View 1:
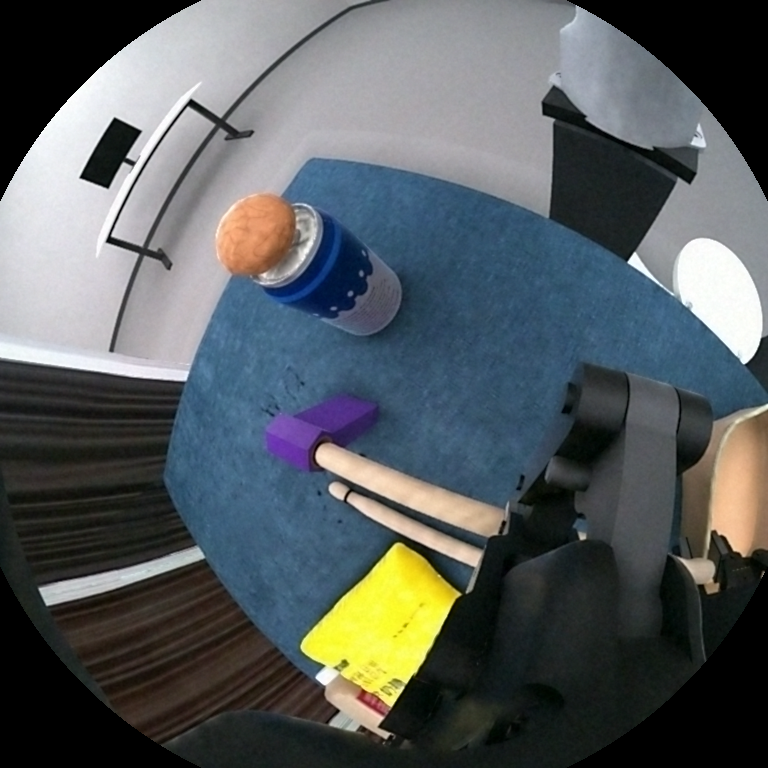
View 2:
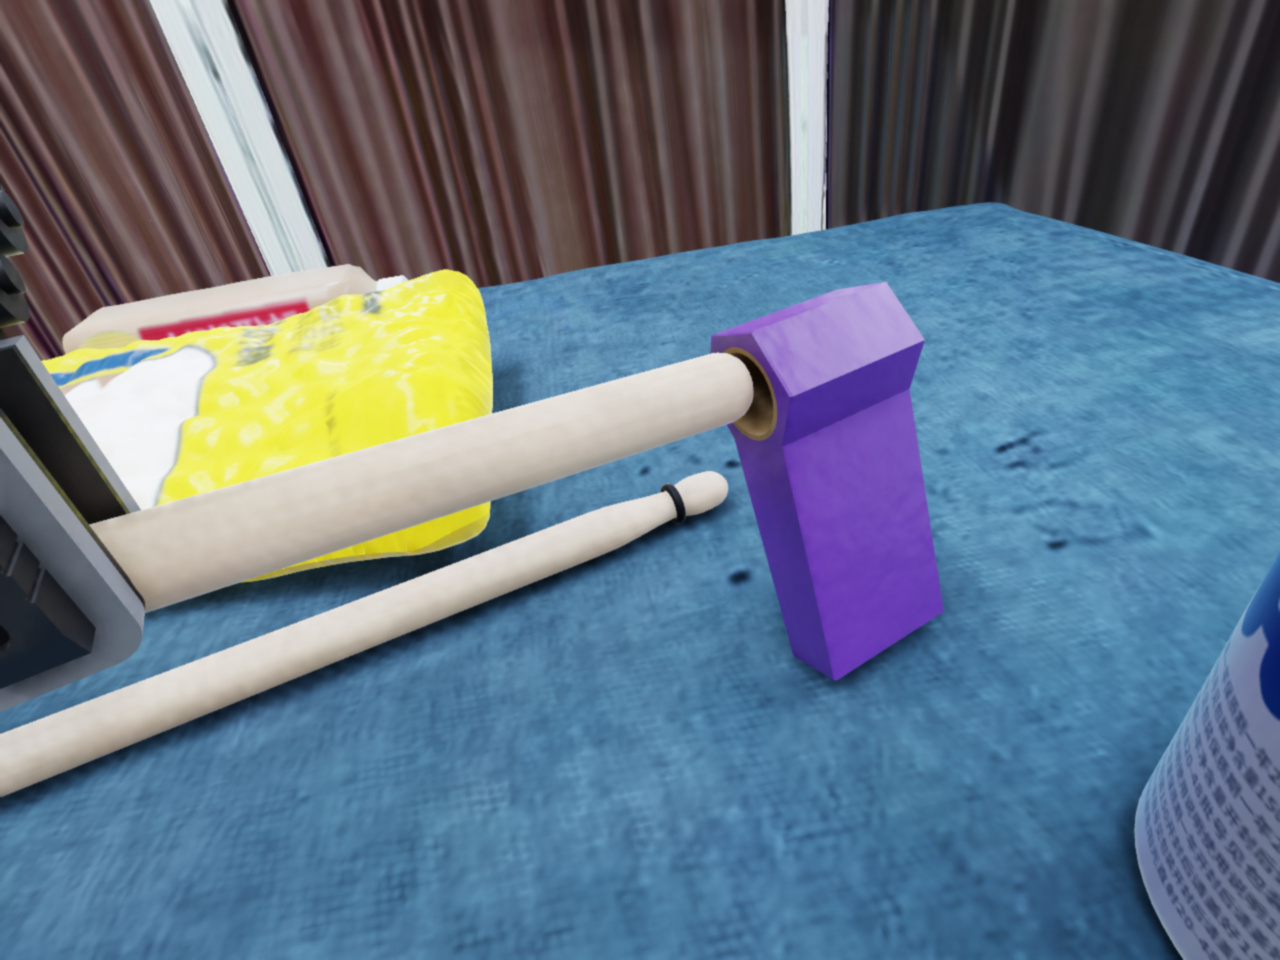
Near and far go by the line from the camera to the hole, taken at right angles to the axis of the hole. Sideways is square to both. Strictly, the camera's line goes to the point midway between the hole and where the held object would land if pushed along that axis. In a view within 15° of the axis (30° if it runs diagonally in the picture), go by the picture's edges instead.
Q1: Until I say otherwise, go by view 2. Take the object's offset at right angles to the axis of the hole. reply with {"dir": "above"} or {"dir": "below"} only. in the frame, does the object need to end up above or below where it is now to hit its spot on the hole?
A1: {"dir": "below"}
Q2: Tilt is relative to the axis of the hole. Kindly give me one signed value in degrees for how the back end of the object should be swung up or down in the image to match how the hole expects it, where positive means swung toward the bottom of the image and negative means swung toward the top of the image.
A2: +5°
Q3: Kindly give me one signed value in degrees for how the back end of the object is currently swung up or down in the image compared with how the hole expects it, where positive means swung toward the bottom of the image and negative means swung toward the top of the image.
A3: -5°
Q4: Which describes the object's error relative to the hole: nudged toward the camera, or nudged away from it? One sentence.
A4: It's nudged toward the camera.
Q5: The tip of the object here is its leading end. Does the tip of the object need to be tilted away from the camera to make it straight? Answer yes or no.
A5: no
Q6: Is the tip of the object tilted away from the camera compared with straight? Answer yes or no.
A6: yes
